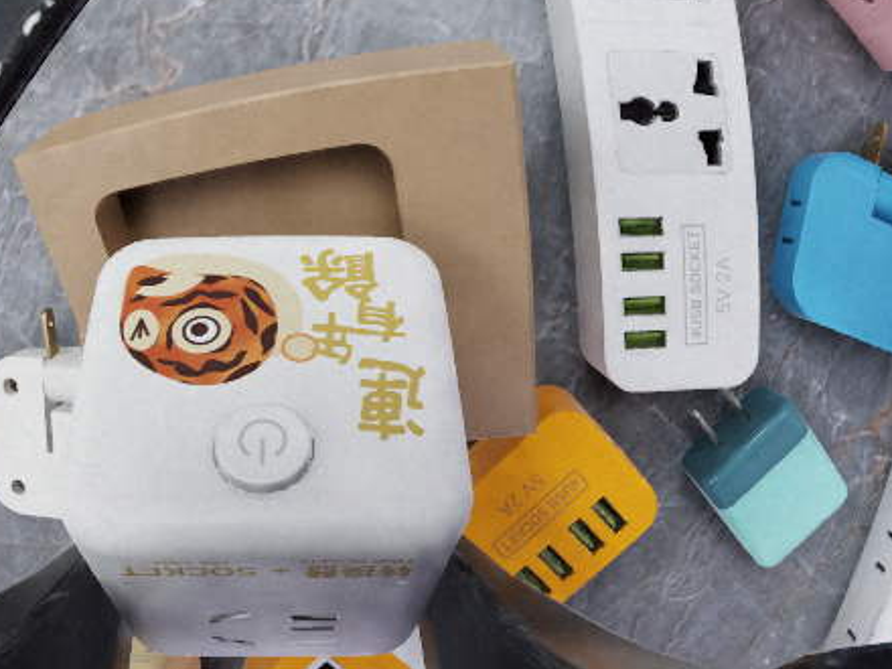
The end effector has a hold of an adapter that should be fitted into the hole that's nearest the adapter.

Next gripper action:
Swing the adapter's tail end 9° left and 18° toward the camera, pivoting on its leading end. Twist it 13° counterclockwise, as seen from its tail end. Move the adapter 3 mm left. Then push it straight in.
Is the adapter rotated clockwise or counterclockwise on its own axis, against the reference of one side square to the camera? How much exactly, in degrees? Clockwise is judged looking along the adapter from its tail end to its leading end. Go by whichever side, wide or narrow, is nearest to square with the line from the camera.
counterclockwise, 2°
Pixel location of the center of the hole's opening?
(266, 301)
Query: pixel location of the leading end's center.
(271, 332)
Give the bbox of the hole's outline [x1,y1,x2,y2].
[86, 139, 427, 431]
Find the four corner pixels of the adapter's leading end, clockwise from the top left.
(126, 234), (411, 232), (380, 410), (168, 411)
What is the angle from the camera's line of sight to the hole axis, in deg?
29°
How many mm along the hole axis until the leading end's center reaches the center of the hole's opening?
15 mm
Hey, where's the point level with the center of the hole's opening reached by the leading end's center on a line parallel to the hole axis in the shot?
(279, 297)
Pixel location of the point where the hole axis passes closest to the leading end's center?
(257, 336)
